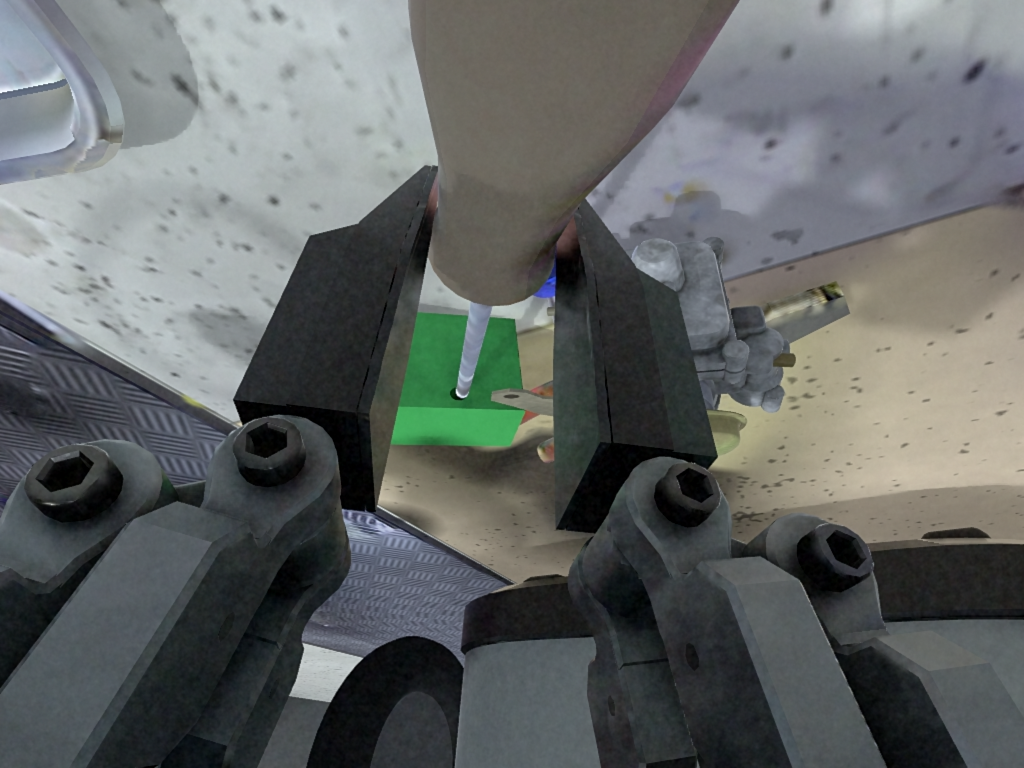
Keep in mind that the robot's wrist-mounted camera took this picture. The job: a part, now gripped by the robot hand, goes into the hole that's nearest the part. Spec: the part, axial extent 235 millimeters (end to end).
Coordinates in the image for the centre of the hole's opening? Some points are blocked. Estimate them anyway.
(458, 393)

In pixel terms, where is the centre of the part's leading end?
(462, 391)

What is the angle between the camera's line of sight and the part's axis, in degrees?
12°

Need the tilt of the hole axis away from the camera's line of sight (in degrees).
33°

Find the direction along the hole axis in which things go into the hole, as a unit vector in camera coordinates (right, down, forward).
[-0.20, 0.55, 0.81]

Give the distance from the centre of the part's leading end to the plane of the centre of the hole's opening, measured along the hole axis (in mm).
2 mm

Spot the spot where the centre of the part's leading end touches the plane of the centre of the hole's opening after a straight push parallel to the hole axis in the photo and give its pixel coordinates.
(461, 394)

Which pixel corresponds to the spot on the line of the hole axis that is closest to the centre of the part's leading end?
(458, 391)

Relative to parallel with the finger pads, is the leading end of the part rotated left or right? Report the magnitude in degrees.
left, 1°

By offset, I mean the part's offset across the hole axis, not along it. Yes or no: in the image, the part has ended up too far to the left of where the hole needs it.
No

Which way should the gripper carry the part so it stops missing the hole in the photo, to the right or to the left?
It should carry it to the left.

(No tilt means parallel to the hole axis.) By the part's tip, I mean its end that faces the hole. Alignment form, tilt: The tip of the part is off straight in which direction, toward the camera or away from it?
The tip is off straight by 22° away from the camera.
